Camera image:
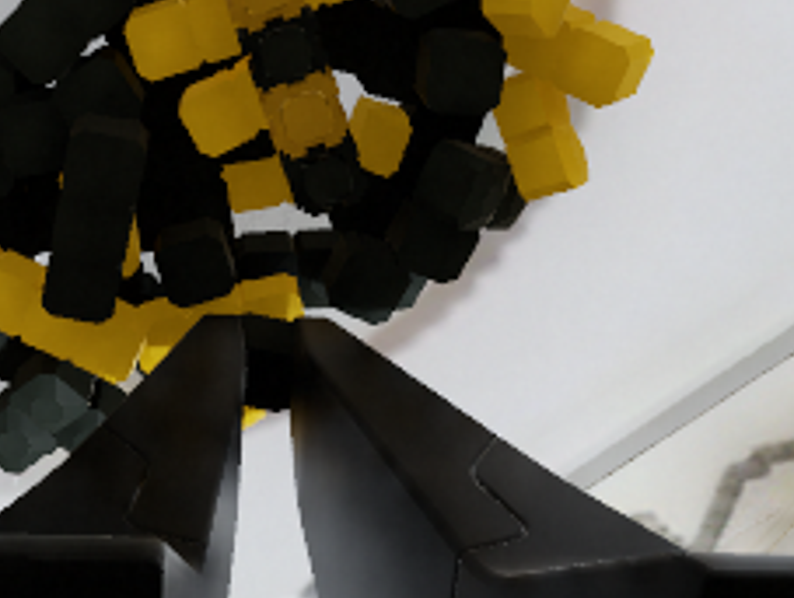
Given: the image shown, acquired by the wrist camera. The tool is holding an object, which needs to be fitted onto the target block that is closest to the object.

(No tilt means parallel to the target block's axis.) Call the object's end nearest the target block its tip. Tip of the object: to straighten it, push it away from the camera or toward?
Away
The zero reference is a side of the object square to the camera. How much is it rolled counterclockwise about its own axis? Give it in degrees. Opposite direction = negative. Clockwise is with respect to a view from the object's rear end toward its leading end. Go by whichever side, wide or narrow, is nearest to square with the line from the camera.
-20.6
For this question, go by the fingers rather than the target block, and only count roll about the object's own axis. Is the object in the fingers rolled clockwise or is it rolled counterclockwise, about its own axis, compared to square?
Clockwise
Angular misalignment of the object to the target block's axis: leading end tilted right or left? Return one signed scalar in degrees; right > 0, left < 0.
1.4
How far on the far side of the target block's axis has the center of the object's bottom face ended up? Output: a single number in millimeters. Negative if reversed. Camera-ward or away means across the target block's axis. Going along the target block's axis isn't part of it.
0
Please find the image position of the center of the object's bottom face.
(260, 344)
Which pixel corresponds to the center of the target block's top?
(220, 338)
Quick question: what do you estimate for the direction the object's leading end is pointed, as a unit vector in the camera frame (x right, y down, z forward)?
[0.01, -0.48, 0.88]
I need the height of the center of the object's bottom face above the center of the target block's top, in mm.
3
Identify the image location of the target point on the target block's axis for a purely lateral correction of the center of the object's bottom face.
(221, 352)
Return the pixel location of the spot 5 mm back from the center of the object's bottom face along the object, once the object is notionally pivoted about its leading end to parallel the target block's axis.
(264, 367)
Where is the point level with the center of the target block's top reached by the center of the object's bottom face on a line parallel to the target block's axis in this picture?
(258, 330)
